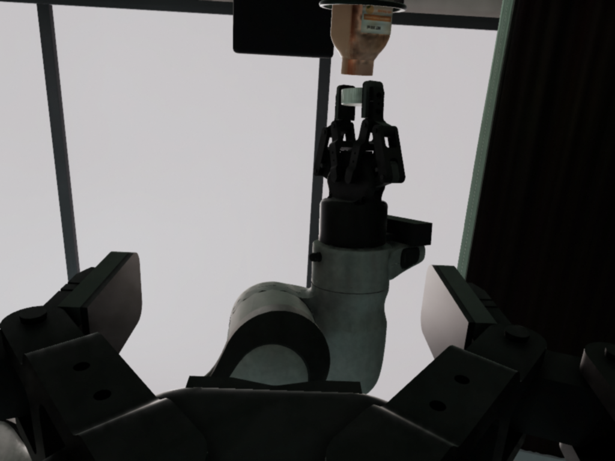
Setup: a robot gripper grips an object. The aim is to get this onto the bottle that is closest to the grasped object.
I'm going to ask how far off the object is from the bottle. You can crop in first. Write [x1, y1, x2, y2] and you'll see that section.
[320, 30, 420, 130]
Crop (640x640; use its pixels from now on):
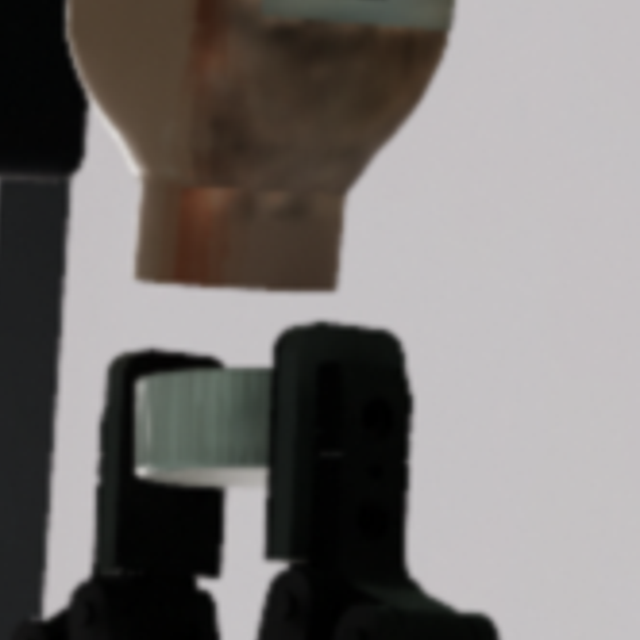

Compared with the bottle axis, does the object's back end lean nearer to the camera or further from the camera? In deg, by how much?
10° nearer

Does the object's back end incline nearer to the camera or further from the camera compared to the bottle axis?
nearer

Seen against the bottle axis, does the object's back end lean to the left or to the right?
right

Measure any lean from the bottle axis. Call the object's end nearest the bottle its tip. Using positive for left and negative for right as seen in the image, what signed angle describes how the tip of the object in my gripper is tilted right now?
3°

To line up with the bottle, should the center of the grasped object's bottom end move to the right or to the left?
left

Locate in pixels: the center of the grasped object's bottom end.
(259, 382)

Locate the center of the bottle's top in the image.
(233, 285)

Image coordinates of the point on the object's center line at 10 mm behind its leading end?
(257, 443)

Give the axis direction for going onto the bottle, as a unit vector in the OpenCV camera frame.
[0.05, -0.94, -0.33]

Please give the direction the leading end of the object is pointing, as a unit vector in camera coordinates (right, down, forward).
[0.02, -0.99, -0.16]

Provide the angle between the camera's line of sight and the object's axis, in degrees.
83

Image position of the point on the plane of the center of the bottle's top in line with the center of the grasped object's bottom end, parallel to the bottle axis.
(267, 289)
